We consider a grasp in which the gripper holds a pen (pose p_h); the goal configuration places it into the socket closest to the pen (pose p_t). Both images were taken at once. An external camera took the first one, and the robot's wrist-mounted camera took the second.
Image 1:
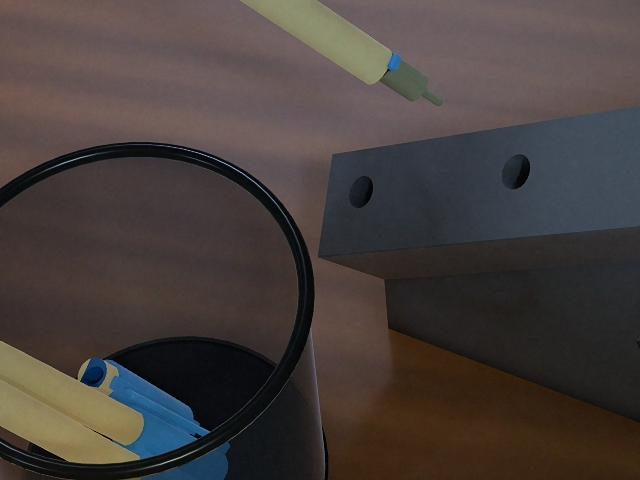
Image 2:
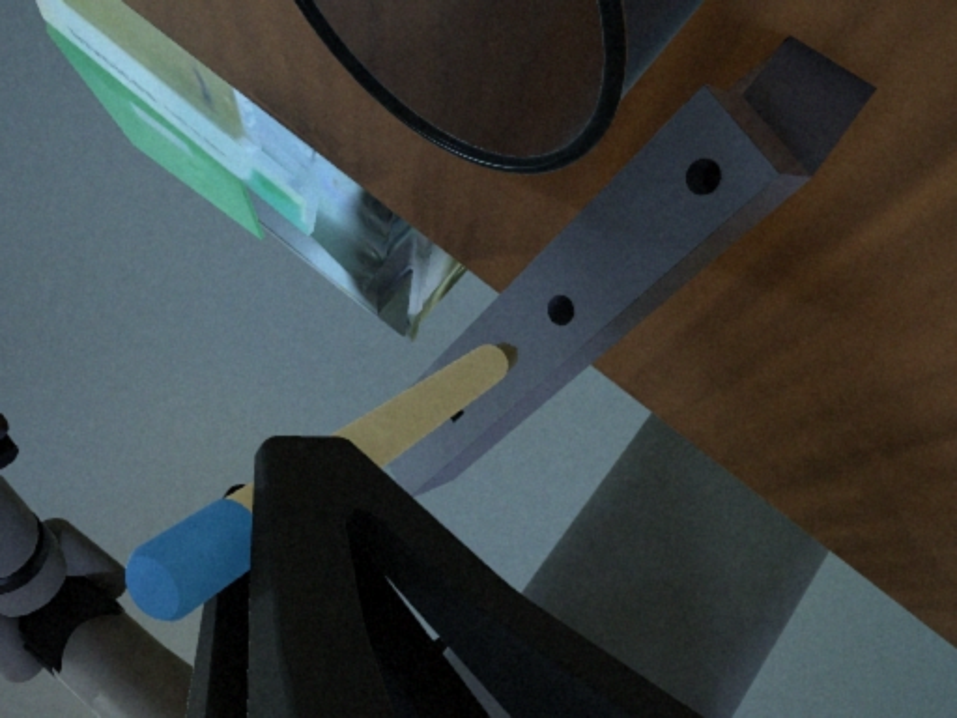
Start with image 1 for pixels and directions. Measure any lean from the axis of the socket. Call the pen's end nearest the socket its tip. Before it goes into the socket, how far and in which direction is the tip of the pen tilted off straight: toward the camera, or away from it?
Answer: 13° toward the camera
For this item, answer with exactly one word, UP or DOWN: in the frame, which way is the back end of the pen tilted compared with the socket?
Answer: UP
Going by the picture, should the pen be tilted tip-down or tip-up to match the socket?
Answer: tip-up
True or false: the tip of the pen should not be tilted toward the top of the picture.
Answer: False
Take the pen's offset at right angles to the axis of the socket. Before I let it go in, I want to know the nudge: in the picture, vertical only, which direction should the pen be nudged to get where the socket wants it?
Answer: Down
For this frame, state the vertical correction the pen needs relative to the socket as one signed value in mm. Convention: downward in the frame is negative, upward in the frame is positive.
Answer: -7.4 mm
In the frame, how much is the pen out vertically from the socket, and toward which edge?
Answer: 7.4 mm, toward the top edge
